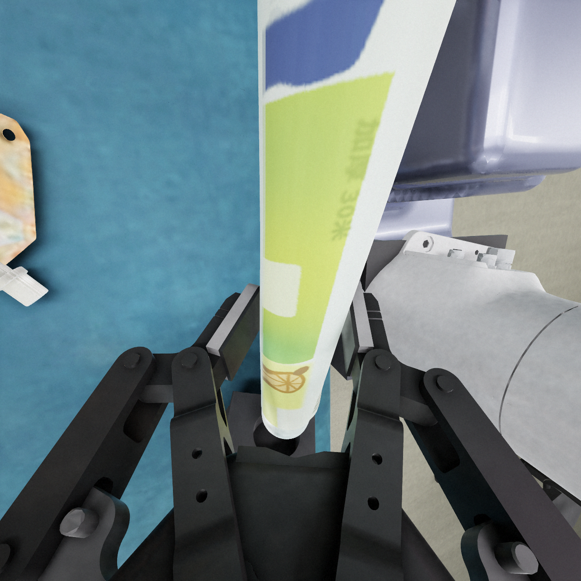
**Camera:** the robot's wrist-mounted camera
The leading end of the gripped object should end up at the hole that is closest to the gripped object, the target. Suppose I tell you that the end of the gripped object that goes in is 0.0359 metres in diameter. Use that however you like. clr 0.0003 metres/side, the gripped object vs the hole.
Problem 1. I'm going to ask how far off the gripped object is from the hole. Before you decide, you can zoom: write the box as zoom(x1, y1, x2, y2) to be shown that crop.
zoom(200, 250, 430, 480)
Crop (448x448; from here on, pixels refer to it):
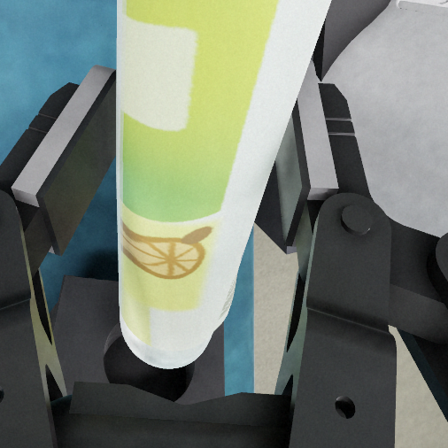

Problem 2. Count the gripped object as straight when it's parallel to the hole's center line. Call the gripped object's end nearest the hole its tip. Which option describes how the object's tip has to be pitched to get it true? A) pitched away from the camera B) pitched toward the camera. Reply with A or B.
B

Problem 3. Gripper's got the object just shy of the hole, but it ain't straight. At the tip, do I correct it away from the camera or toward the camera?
Toward

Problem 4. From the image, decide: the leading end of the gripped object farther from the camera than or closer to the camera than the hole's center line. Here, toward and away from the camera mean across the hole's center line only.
Farther

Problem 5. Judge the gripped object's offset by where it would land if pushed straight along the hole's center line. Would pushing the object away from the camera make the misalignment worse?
Yes
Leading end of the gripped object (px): x=166, y=319
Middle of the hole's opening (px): x=149, y=356
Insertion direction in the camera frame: [-0.16, 0.72, 0.67]
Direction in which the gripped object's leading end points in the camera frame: [-0.07, 0.70, 0.71]
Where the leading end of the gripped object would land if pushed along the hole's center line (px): x=159, y=339
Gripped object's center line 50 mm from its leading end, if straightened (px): x=190, y=253
